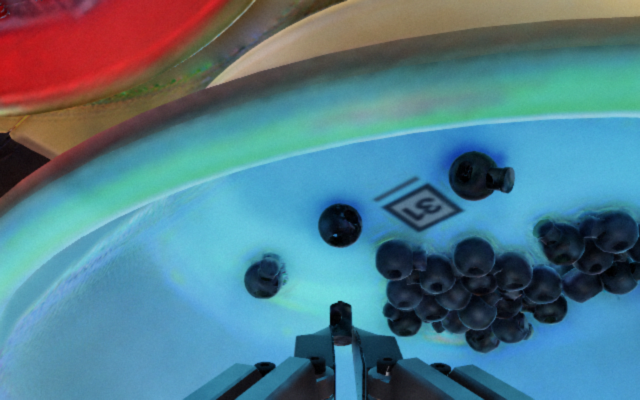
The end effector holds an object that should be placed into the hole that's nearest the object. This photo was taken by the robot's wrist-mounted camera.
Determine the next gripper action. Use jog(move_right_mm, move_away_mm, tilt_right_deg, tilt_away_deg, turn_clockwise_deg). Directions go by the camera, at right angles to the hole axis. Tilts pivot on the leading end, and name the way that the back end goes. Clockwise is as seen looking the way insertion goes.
jog(0.3, -0.1, 0, 0, 0)
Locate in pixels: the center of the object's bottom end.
(340, 302)
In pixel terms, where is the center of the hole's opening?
(340, 240)
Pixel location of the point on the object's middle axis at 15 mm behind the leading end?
(341, 339)
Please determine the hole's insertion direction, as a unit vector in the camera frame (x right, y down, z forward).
[0.01, -0.80, 0.60]
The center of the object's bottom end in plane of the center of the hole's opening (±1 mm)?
no
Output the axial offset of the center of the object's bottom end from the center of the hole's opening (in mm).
28 mm
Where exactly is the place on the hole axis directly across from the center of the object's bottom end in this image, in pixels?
(341, 302)
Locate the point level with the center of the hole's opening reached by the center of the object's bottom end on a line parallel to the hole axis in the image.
(339, 240)
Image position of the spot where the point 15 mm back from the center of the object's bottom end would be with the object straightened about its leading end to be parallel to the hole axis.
(341, 339)
